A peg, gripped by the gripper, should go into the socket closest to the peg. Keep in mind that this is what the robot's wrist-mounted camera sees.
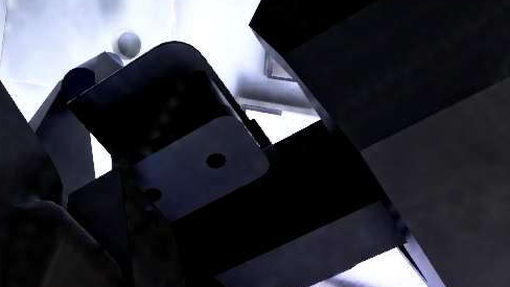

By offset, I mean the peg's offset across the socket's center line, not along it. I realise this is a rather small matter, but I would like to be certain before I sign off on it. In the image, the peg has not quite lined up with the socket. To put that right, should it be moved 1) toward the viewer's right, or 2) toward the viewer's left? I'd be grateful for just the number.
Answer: 1
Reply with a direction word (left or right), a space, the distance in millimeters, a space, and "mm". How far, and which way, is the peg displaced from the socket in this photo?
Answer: left 2 mm
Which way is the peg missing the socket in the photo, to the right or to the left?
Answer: It's missing it to the left.
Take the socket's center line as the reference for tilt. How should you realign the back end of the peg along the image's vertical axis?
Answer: Tilt it up
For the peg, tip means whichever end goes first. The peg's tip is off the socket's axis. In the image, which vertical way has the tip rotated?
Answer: Up
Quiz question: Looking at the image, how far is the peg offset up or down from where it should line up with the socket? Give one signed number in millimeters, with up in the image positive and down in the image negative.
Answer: -11 mm
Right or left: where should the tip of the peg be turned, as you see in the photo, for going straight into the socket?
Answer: right
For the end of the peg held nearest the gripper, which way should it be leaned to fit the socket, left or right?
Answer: left
